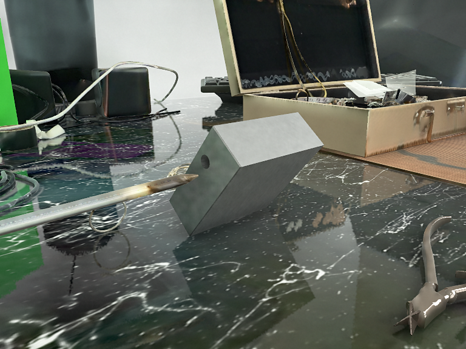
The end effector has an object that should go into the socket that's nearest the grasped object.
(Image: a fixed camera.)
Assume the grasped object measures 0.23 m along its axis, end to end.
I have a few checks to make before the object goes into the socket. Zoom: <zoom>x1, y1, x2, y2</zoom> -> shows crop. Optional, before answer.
<zoom>140, 130, 240, 230</zoom>
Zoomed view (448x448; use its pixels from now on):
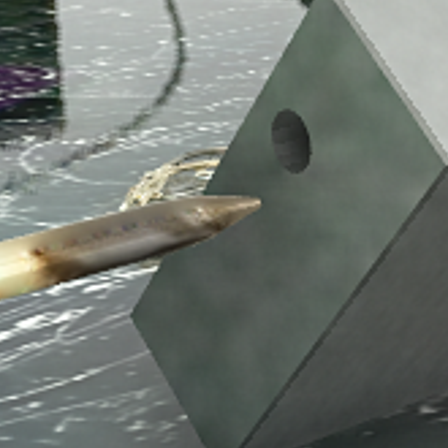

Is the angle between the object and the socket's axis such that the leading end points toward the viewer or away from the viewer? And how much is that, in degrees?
12° toward

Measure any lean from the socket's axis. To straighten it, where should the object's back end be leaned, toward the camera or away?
It should be leaned toward the camera.

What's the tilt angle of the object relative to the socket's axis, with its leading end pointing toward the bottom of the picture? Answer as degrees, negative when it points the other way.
0
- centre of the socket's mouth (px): [291, 141]
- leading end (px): [259, 202]
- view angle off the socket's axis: 54°
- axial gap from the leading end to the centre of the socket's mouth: 5 mm
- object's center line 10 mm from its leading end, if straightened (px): [172, 225]
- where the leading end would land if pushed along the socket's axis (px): [302, 191]
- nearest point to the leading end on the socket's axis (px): [247, 151]
